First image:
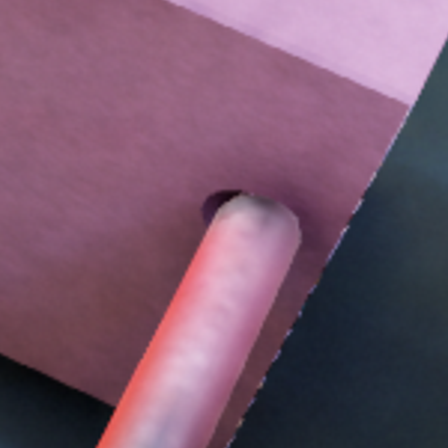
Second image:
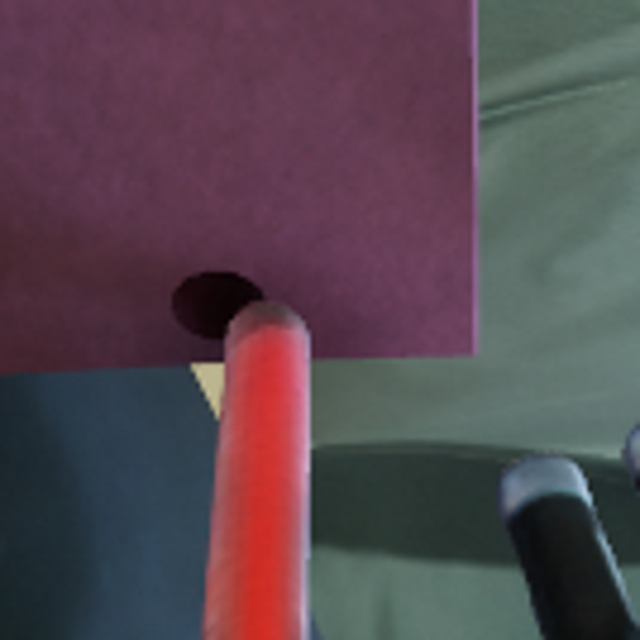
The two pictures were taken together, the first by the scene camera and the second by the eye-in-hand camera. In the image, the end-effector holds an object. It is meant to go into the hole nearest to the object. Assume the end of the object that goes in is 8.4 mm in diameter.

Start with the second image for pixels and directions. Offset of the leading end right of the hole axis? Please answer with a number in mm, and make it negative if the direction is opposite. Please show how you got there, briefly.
Leading end at (268, 322), hole at (218, 306)
Gap along the axis ≈ 1.5 mm
Pushed straight in, it lands at (268, 311)
Its miss has a component of 50.0 px right
Scale that way ≈ 10.22 px/mm
Offset = 50.0 / 10.22 = 4.9 mm
Answer: 4.9
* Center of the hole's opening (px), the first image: (249, 224)
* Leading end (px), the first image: (265, 213)
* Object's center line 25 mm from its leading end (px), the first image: (159, 431)
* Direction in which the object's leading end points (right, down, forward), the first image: [0.45, -0.81, 0.37]
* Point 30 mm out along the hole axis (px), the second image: (200, 539)
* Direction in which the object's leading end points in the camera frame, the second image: [0.04, -0.84, 0.54]
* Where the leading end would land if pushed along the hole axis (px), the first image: (272, 201)

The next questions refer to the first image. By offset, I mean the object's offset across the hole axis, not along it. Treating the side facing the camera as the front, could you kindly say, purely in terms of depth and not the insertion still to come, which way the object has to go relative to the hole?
Toward the back

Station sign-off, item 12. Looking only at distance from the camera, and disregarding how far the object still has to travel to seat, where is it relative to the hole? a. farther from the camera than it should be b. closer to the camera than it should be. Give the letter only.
b

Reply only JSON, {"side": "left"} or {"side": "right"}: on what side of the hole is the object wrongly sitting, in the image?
{"side": "right"}

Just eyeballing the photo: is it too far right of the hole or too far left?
It's too far right.
